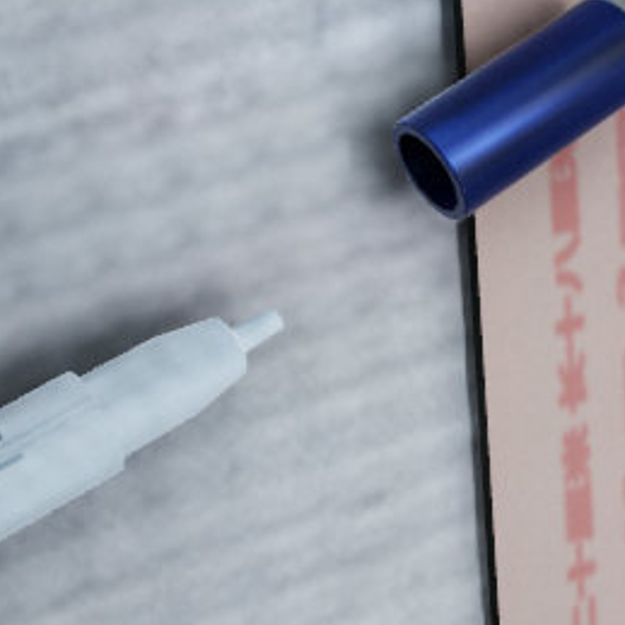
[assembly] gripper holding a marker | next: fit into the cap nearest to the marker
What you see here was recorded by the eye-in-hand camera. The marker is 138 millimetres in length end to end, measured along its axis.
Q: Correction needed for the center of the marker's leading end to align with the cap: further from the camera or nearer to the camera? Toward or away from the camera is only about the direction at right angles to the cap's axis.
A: nearer
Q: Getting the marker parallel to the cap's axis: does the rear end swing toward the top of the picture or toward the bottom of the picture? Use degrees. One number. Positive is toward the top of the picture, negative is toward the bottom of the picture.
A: -5
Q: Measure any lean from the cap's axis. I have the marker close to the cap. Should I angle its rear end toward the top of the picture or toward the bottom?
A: Bottom
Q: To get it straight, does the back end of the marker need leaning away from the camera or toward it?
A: Away from the camera
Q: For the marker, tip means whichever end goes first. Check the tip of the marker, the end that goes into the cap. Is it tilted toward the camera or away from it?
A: Away from it
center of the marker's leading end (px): (277,318)
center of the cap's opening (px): (427,172)
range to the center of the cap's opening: 20.8 cm
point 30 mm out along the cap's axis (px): (235,303)
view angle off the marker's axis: 73°
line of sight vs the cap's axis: 70°
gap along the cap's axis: 26 mm
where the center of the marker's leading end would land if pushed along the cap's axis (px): (442,205)
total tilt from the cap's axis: 6°
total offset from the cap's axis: 5 mm
